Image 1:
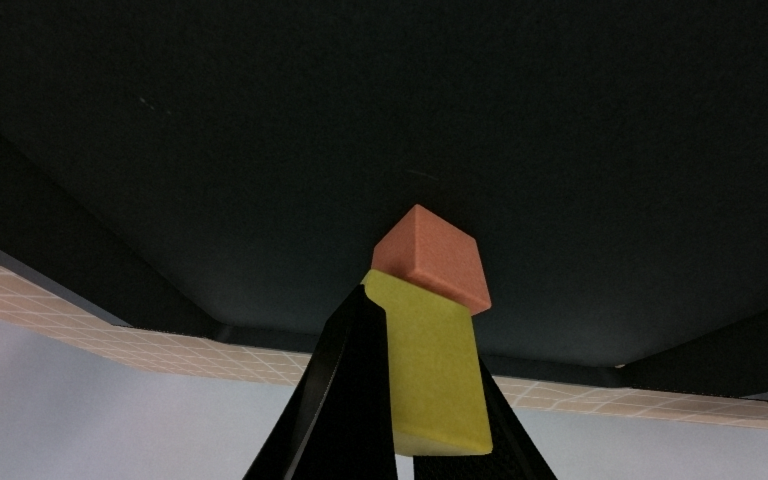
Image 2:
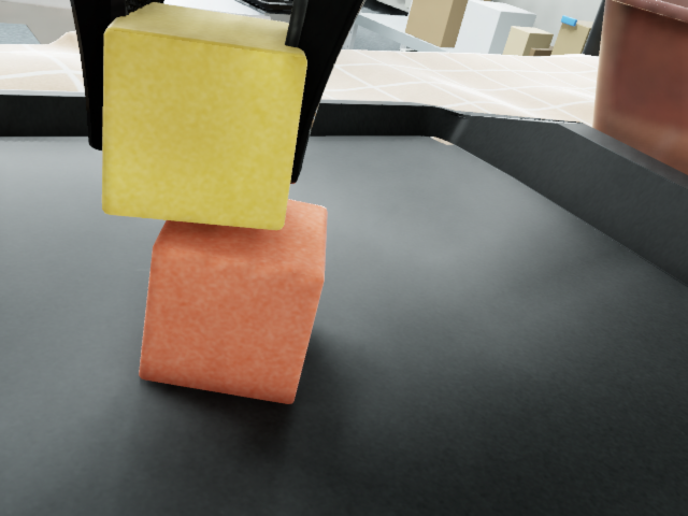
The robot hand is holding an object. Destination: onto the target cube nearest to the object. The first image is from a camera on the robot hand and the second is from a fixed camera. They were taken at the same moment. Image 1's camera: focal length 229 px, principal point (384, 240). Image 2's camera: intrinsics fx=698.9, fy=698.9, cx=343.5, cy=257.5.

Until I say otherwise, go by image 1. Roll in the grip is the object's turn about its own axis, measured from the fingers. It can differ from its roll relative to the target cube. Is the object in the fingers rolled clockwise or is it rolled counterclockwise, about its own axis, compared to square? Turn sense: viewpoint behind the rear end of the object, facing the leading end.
Counterclockwise
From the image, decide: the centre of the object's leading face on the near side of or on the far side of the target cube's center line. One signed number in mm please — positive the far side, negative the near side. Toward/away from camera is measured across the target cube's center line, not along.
-6.7
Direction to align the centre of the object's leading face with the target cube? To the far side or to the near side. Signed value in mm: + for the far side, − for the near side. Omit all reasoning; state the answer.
6.7
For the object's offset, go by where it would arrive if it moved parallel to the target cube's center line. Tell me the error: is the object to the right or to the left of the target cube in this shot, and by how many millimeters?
To the left, 9.6 millimeters
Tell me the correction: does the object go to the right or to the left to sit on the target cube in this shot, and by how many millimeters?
To the right, 9.6 millimeters
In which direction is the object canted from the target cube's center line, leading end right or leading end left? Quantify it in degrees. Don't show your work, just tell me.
1° right
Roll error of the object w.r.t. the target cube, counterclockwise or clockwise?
Counterclockwise
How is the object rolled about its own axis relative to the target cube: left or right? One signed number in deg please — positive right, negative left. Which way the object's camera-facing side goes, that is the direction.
-8
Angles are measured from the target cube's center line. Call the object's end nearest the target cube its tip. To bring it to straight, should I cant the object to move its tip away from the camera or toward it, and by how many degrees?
Tip toward the camera, 3°
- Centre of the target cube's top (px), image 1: (424, 309)
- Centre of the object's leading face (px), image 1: (397, 311)
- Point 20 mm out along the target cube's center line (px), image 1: (425, 367)
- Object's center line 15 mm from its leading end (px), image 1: (392, 356)
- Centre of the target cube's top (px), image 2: (249, 221)
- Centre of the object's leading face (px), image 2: (198, 190)
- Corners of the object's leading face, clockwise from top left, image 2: (125, 154), (275, 170), (283, 233), (100, 216)
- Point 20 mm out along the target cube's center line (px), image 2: (264, 135)
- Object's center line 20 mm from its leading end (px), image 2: (205, 98)
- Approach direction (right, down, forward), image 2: [-0.21, 0.86, 0.47]
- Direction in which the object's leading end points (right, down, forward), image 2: [-0.17, 0.88, 0.44]
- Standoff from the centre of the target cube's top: 5.1 mm
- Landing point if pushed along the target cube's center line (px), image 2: (195, 212)
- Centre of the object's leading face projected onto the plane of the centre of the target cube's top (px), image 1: (398, 298)
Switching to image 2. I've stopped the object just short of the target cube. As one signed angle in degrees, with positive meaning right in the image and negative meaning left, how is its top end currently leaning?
-3°
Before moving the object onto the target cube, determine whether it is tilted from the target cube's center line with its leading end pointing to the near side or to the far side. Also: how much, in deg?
2° to the near side
